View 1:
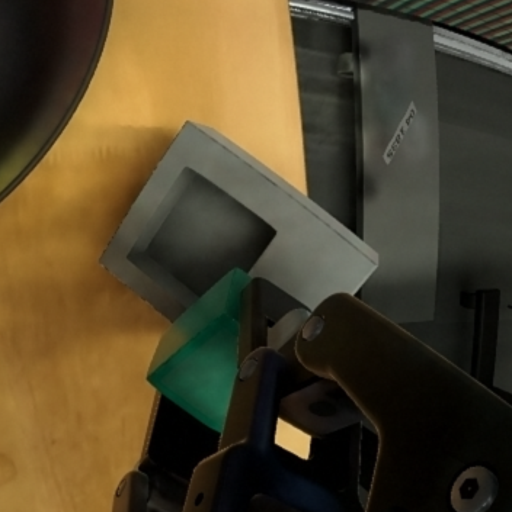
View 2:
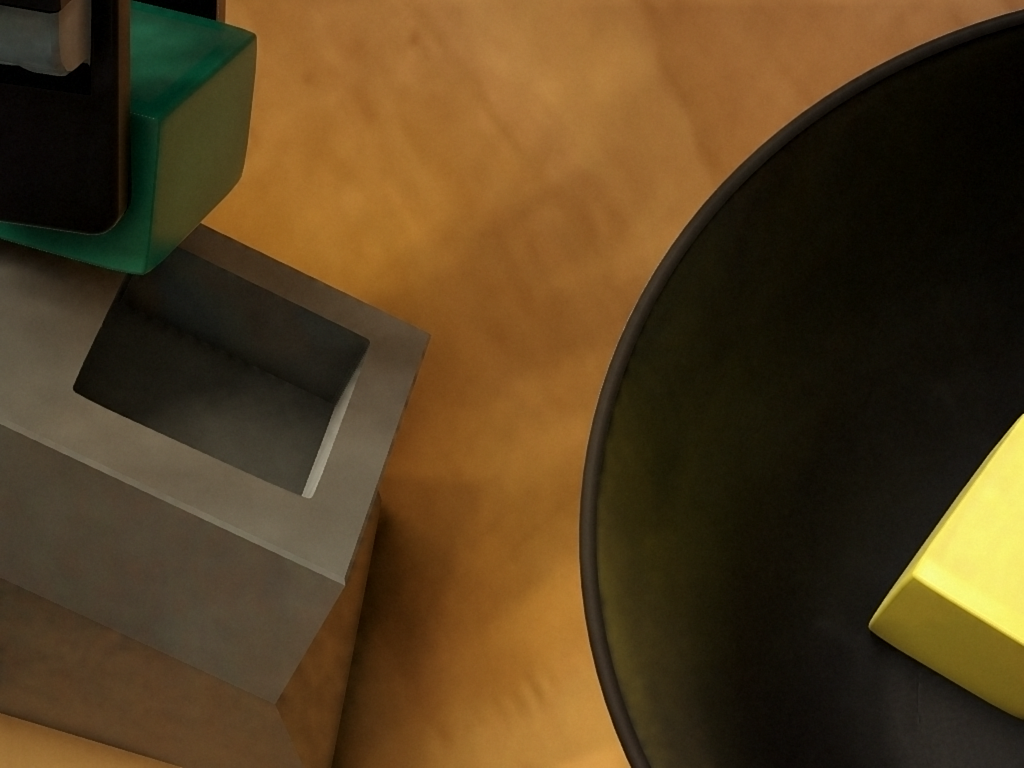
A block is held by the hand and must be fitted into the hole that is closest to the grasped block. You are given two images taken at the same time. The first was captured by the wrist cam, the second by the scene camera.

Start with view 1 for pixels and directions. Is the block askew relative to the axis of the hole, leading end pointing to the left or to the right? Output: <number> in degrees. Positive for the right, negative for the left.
-10.8
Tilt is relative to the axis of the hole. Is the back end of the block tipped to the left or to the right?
right
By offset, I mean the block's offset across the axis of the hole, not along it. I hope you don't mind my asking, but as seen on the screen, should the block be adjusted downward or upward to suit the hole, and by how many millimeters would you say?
Upward, 26.1 mm
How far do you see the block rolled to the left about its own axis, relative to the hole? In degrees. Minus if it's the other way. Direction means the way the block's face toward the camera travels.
-10.6
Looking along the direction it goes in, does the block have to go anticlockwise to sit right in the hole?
Yes
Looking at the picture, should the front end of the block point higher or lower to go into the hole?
lower
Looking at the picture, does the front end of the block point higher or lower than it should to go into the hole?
higher
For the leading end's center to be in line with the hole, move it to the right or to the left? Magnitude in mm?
left, 15.1 mm
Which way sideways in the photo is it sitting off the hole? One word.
right
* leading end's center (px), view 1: (237,333)
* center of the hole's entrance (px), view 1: (198,245)
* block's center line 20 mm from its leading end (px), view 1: (231,372)
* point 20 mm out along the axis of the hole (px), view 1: (174,253)
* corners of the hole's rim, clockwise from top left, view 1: (187,162), (279,232), (208,326), (125,258)
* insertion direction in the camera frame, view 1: [0.30, -0.30, 0.90]
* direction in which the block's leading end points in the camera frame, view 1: [0.11, -0.56, 0.82]
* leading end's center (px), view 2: (90,198)
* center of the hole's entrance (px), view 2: (226,363)
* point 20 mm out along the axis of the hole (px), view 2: (276,264)
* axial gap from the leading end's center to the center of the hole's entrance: 6.6 mm
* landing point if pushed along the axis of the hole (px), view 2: (75,231)
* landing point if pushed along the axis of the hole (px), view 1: (242,327)
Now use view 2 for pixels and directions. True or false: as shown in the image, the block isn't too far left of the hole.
False
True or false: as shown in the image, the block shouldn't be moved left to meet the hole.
True
